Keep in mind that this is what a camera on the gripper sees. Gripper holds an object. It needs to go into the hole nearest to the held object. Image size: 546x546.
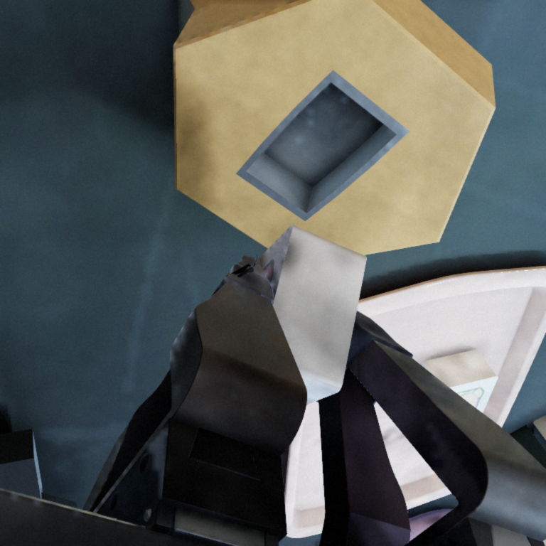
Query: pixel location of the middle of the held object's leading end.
(301, 264)

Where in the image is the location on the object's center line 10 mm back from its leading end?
(293, 296)

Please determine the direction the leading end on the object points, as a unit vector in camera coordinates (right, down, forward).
[0.23, -0.87, 0.44]

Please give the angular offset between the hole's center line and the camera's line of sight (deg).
37 deg

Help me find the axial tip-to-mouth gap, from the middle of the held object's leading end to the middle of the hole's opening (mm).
23.0 mm

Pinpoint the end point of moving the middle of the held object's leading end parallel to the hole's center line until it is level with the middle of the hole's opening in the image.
(313, 209)

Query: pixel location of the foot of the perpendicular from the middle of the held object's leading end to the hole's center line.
(305, 208)

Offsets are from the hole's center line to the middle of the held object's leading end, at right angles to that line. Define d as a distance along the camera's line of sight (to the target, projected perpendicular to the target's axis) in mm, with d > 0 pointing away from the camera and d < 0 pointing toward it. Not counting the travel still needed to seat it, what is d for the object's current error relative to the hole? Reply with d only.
20.1

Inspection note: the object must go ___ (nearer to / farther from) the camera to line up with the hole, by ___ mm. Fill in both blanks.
Nearer to, 20.1 mm

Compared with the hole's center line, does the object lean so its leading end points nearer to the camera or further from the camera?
Nearer

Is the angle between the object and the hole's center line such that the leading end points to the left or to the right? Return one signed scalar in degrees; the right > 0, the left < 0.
1

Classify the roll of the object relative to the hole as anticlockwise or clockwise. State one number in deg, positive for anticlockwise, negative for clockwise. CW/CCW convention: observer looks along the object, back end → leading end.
10

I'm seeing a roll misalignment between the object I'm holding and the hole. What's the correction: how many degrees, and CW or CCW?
10° CW

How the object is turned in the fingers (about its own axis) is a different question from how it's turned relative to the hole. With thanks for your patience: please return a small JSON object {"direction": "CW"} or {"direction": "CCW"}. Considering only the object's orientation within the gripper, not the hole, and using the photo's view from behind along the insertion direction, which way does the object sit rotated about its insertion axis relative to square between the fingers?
{"direction": "CCW"}

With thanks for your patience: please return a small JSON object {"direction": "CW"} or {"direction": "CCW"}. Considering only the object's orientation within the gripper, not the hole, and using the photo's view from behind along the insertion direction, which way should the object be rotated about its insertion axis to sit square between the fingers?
{"direction": "CW"}

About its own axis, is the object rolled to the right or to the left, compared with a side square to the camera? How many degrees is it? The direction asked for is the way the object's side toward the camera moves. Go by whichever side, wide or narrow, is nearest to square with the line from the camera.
Right, 18 deg
